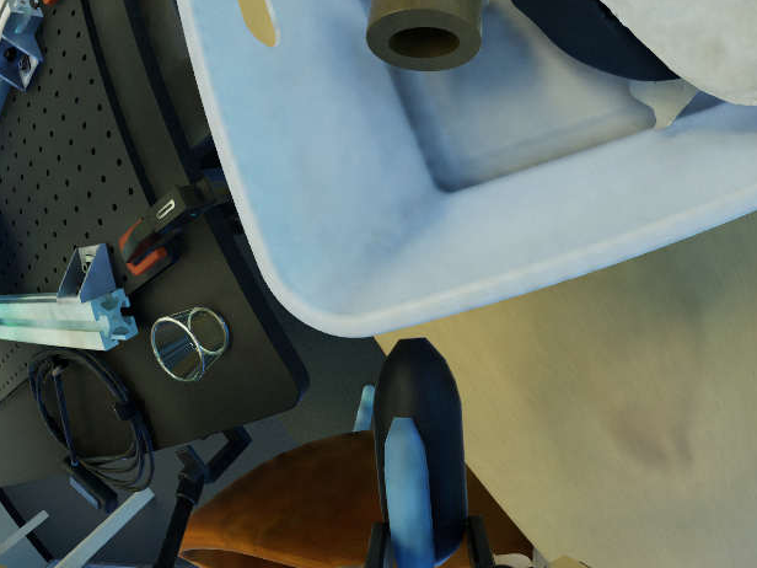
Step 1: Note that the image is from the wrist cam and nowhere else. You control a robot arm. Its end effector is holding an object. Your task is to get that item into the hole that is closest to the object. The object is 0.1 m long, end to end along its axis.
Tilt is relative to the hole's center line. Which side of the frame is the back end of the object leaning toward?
Right

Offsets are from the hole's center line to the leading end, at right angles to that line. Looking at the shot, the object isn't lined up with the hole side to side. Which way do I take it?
Left

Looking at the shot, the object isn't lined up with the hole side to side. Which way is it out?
Right

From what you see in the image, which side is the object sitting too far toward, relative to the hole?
The right

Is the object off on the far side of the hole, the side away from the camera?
No

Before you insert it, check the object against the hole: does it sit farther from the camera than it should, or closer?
Closer

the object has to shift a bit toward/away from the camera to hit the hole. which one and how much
away, 3.0 mm
